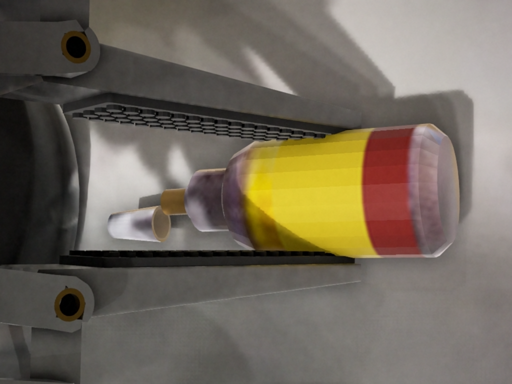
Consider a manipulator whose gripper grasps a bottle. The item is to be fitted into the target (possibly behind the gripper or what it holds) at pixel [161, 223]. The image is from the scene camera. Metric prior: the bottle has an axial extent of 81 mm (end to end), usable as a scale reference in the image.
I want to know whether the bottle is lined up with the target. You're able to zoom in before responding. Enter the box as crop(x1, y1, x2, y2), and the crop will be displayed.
crop(120, 90, 290, 260)
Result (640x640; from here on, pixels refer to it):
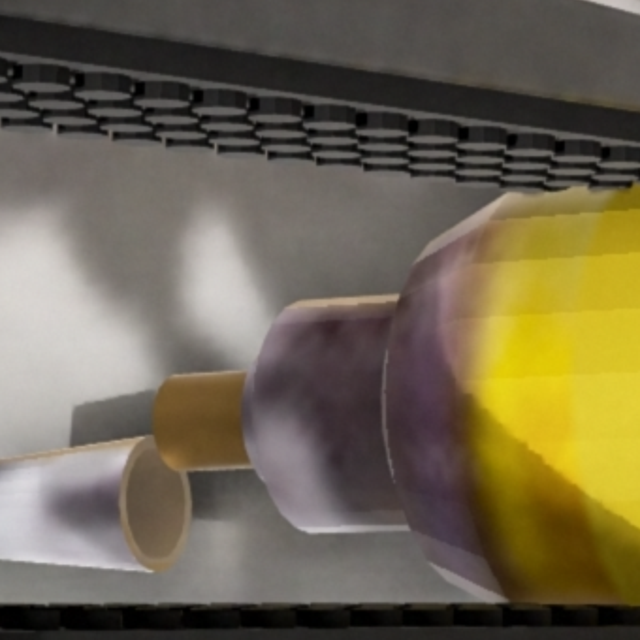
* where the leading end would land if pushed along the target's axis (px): [134, 425]
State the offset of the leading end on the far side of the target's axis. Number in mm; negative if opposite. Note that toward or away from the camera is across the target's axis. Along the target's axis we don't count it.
-3
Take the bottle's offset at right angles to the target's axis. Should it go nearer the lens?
No
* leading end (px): [178, 423]
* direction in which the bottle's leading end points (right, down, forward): [-0.90, 0.04, 0.43]
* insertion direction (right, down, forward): [-0.91, 0.05, 0.41]
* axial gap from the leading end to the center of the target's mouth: 4 mm
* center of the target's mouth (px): [155, 503]
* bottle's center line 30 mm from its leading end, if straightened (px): [536, 406]
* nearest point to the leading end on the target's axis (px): [199, 502]
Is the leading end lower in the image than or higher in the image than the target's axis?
higher
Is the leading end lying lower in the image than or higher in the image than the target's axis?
higher
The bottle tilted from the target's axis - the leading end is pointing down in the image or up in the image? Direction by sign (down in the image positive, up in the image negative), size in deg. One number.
0
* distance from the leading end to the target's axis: 7 mm
